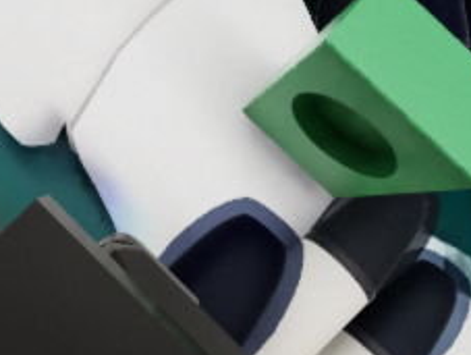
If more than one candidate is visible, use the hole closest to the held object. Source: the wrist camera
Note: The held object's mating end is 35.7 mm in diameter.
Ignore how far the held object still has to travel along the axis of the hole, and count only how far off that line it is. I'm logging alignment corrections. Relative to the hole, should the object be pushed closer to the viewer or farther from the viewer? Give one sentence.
It should be pushed closer to the viewer.
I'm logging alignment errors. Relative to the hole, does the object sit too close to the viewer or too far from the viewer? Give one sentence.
It sits too far from the viewer.
